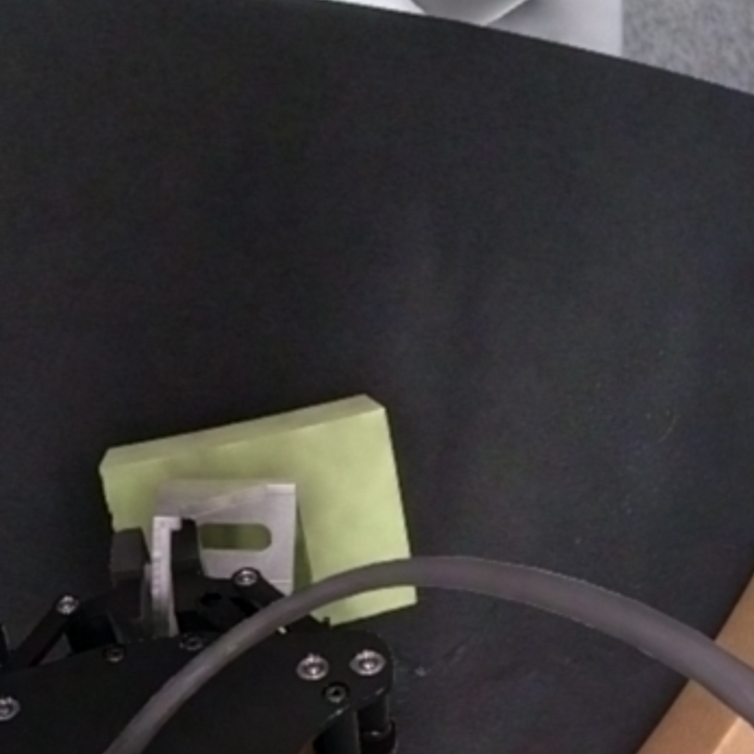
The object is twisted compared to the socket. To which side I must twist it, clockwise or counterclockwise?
Counterclockwise

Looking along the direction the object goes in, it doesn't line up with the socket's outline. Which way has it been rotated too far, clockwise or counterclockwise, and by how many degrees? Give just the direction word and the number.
clockwise 13

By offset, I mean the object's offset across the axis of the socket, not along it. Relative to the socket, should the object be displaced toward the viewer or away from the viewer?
Away from the viewer

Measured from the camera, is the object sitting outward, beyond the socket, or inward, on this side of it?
Inward

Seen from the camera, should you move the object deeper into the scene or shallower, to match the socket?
Deeper

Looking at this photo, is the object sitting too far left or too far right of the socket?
It's sitting too far left.

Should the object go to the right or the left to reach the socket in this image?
The right

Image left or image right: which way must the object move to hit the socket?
Image right

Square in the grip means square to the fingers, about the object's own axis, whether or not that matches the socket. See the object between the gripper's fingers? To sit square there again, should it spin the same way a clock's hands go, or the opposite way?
It should spin the opposite way to a clock's hands, by 12°.
